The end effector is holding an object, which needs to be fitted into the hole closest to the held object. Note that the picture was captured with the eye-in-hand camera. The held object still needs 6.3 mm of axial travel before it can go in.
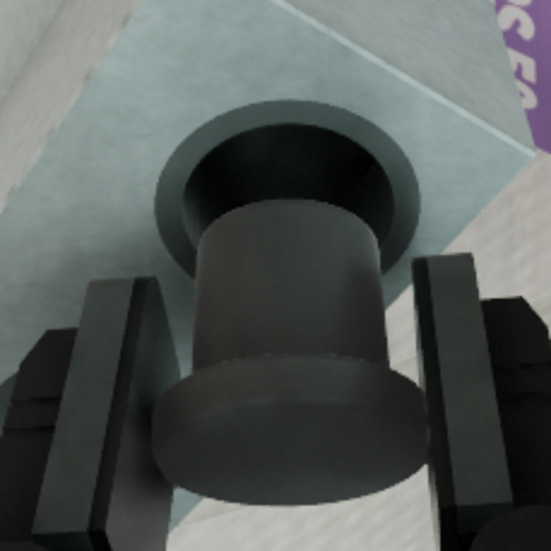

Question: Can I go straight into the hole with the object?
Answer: Not yet. Swing the object's rear end 18 degrees nearer to the camera, pivoting on its leading end. Then push it straight in.
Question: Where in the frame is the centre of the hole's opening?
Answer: (288, 211)
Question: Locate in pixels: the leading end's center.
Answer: (288, 243)
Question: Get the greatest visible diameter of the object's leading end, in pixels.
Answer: 180 px
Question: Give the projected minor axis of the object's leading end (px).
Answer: 95 px
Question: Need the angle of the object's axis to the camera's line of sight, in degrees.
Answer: 58 degrees
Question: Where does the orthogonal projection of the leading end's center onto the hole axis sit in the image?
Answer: (290, 244)
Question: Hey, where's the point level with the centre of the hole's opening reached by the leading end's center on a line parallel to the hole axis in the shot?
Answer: (286, 210)
